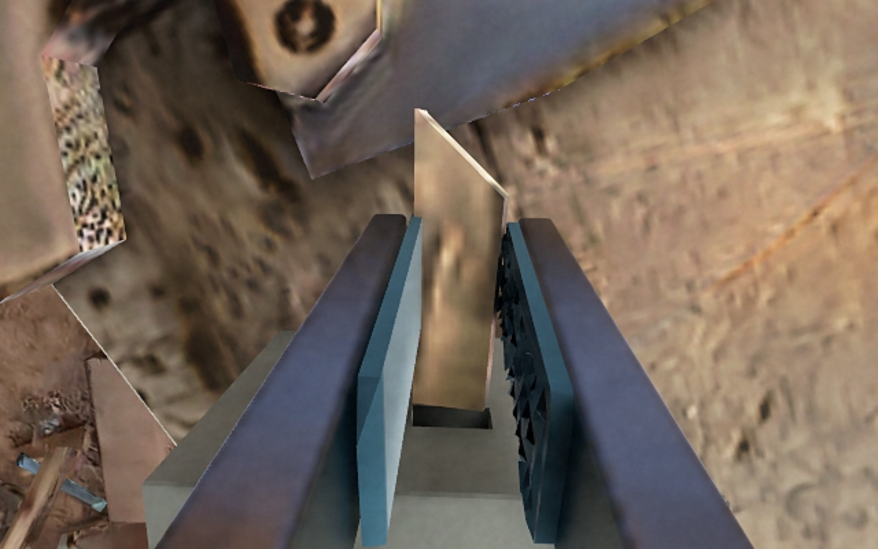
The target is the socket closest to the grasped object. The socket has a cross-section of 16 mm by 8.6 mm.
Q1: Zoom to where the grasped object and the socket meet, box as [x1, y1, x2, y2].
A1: [210, 149, 610, 549]
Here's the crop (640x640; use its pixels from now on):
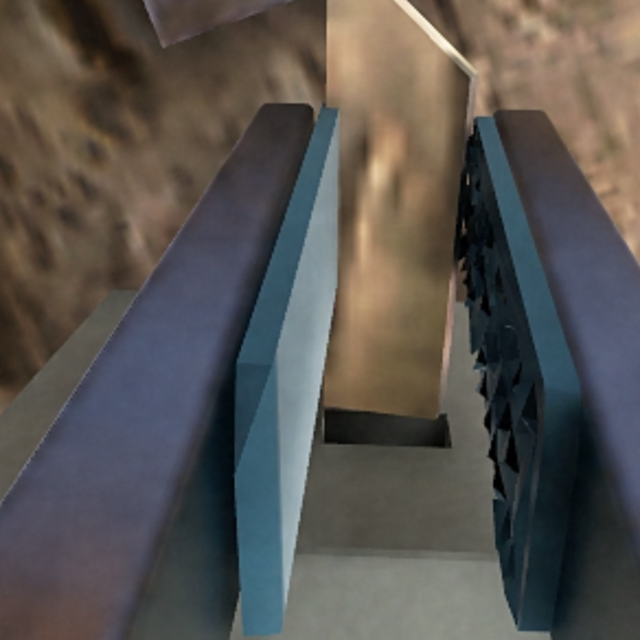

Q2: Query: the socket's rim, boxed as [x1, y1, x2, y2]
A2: [319, 409, 452, 448]

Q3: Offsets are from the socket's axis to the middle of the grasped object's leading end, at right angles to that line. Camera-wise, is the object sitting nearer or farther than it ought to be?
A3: nearer

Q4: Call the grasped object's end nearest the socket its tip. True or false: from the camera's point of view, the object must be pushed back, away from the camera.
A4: True

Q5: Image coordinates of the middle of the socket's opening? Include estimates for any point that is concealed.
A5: [385, 428]

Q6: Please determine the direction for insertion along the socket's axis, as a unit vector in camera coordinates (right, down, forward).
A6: [-0.03, 0.97, 0.24]

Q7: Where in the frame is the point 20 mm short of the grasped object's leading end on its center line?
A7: [393, 241]

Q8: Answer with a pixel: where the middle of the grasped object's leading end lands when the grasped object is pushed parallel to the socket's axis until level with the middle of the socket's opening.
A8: [383, 442]

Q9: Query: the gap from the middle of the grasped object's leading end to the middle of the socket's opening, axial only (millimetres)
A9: 5

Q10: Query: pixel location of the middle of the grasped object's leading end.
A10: [385, 401]

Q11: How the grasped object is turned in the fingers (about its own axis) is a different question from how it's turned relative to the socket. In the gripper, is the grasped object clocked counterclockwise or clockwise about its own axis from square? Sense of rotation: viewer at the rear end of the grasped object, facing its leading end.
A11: Clockwise

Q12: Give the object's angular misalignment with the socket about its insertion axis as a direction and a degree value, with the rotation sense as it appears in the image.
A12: clockwise 13 deg

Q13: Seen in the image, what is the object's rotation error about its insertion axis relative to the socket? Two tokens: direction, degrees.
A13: clockwise 13

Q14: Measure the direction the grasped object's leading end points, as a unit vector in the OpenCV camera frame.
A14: [-0.04, 0.97, 0.24]

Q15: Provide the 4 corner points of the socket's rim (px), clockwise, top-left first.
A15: [324, 409], [447, 414], [452, 448], [319, 443]

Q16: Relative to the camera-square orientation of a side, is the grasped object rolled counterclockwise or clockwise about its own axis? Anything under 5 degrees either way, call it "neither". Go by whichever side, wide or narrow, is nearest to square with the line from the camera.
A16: Clockwise
